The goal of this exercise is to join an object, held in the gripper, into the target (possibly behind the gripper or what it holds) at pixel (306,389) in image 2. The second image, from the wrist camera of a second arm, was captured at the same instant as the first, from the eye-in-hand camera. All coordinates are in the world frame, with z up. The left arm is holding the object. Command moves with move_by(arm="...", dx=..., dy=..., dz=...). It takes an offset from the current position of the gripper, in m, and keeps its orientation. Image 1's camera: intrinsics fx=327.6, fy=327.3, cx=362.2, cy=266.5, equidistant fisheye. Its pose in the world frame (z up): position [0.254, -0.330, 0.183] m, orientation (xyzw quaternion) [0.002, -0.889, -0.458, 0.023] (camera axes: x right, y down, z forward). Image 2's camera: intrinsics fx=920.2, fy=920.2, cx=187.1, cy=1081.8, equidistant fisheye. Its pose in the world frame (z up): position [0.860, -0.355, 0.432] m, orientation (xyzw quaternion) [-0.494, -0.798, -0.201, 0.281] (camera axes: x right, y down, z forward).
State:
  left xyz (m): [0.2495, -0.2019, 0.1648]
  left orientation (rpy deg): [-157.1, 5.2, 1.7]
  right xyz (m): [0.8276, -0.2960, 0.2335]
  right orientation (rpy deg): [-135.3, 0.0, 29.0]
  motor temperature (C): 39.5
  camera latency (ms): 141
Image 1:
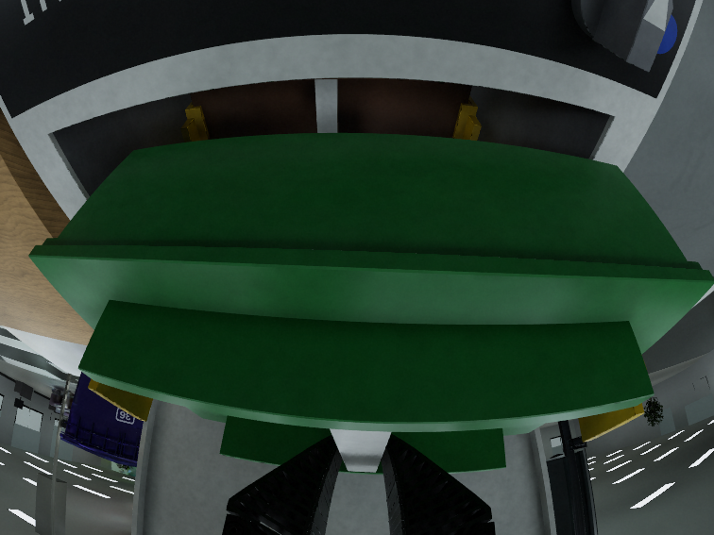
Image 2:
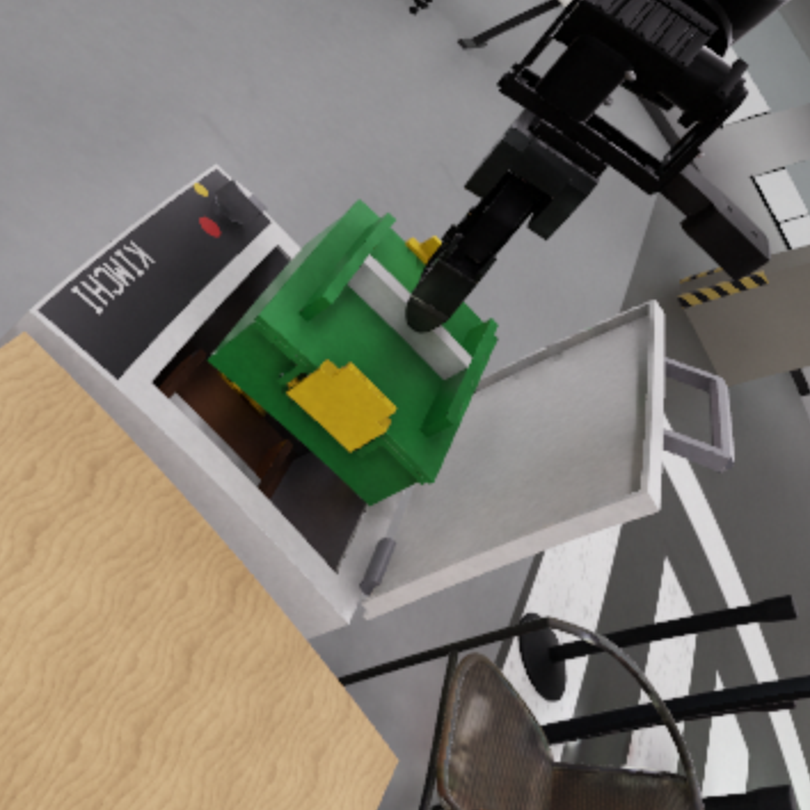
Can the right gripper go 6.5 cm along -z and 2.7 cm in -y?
move_by(arm="right", dx=0.0000, dy=-0.0270, dz=-0.0650)
